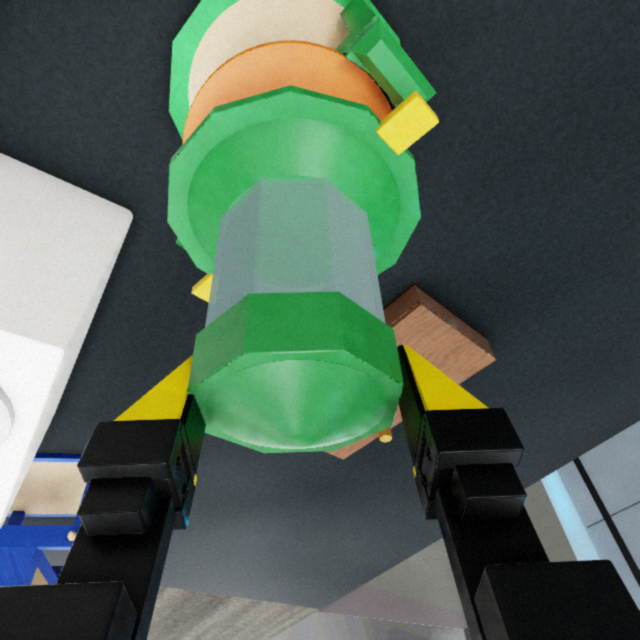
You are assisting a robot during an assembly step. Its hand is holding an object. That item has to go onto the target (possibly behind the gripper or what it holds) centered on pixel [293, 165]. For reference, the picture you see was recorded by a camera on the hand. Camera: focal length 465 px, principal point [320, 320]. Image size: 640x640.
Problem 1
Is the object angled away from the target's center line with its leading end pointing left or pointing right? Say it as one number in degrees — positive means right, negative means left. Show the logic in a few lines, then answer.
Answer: Leading end at [295, 212]
50 mm back along its center line: [296, 297]
If it were straight, that would be at [299, 282]
The difference has a component of 3.9 px left
At about 2.74 px/mm, that's 3.9 / 2.74 = 1.4 mm
Its rear end leans asin(1.4 / 50) = 2° that way, so its leading end points right
Final answer: 2

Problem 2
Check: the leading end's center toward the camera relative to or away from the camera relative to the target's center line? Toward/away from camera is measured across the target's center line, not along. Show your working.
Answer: Leading end at [295, 212], target at [293, 165]
Gap along the axis ≈ 45.4 mm
Pushed straight on, it lands at [292, 168]
Its miss has a component of 2.5 px away from the camera
Scale that way ≈ 1.89 px/mm
Offset = 2.5 / 1.89 = 1.3 mm
Final answer: Away

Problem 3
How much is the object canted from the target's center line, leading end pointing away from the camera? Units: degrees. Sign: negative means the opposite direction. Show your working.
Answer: If it were straight, the object would be seen about 29° from end-on
It's seen about 38° from end-on
Its rear end leans 38 - 29 = 9° away from the camera, so its leading end points toward the camera
Final answer: -9

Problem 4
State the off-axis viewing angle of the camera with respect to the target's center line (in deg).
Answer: 24°

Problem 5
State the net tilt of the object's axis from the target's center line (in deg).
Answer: 9°
